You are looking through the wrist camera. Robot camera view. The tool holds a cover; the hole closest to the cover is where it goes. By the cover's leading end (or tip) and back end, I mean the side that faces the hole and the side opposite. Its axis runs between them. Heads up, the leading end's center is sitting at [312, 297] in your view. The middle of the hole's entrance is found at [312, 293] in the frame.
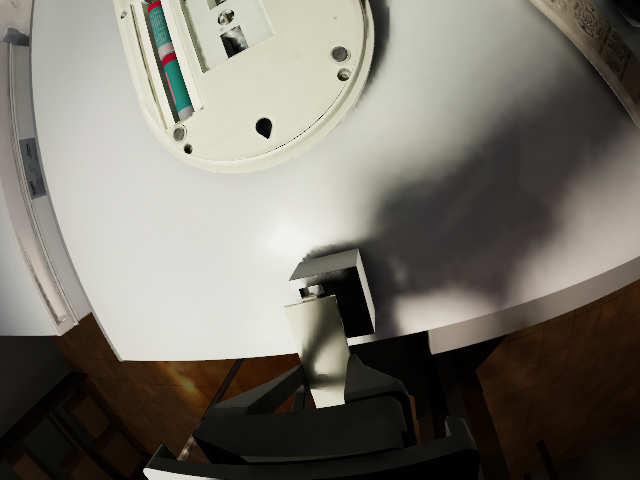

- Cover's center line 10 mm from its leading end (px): [310, 302]
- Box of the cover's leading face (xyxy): [303, 292, 320, 301]
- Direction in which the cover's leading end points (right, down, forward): [0.10, -0.09, 0.99]
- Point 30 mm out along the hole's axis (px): [301, 320]
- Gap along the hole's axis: 0.7 cm
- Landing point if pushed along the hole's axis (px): [314, 291]
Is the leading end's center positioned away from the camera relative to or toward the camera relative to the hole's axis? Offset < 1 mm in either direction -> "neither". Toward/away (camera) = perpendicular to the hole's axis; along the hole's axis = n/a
Toward
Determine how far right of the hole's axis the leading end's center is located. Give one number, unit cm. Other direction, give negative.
0.1
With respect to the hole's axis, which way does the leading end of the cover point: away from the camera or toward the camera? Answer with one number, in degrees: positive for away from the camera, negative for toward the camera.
13
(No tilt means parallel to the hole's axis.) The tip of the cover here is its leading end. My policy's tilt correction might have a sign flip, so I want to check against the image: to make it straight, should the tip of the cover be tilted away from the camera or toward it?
The tip should be tilted toward the camera.
